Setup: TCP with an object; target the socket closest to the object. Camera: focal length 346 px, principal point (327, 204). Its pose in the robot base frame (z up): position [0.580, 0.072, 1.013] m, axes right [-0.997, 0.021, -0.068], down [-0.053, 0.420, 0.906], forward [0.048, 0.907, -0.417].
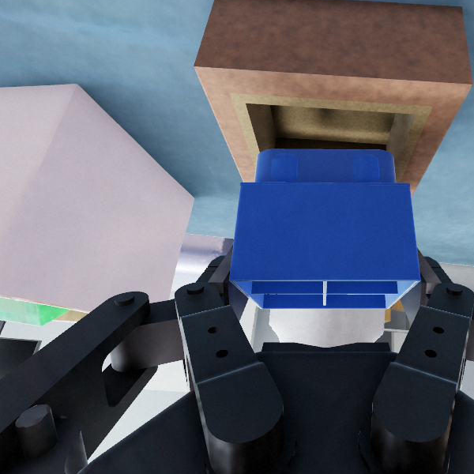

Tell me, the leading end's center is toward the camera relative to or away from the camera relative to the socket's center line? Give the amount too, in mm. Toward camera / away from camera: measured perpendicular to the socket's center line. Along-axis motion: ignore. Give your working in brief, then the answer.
Leading end at (325, 182), socket at (328, 155)
Gap along the axis ≈ 12.9 mm
Pushed straight in, it lands at (327, 160)
Its miss has a component of 4.7 px away from the camera
Scale that way ≈ 1.1 px/mm
Offset = 4.7 / 1.1 = 4.3 mm
Answer: Away, 4.3 mm

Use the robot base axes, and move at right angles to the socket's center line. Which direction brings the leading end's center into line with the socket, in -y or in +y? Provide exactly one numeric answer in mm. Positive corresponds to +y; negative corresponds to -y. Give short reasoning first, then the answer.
Move right ≈ 0.7 mm, along [-1.00, 0.06, 0.00]
Move away from the camera ≈ -4.3 mm, along [0.06, 1.00, 0.00]
y: 0.7 × 0.06 + -4.3 × 1.0 = -4.3 mm
Answer: -4.3

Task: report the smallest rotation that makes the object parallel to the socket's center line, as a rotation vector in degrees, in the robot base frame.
[0, 4, 0]

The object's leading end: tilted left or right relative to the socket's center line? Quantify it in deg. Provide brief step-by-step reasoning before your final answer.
Leading end at (325, 182)
50 mm back along its center line: (325, 287)
If it were straight, that would be at (316, 287)
The difference has a component of 8.3 px right
At about 2.38 px/mm, that's 8.3 / 2.38 = 3.5 mm
Its back end leans asin(3.5 / 50) = 4° that way, so its leading end points left
Answer: Left, 4 deg

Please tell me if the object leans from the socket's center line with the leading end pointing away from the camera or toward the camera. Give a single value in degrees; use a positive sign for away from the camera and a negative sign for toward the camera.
0

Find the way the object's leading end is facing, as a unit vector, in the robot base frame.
[0.07, 0.00, -1.00]

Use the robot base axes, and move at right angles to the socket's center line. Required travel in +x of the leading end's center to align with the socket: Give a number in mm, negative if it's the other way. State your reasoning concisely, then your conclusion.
Move right ≈ 0.7 mm, along [-1.00, 0.06, 0.00]
Move away from the camera ≈ -4.3 mm, along [0.06, 1.00, 0.00]
x: 0.7 × -1.0 + -4.3 × 0.06 = -1.0 mm
Answer: -1.0

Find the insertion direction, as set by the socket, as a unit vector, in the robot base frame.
[0.00, 0.00, -1.00]
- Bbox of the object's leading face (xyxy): [253, 148, 397, 208]
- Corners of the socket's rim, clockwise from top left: (245, 103), (415, 114), (386, 191), (268, 183)
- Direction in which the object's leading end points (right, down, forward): [0.00, -0.91, 0.42]
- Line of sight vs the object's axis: 61 deg
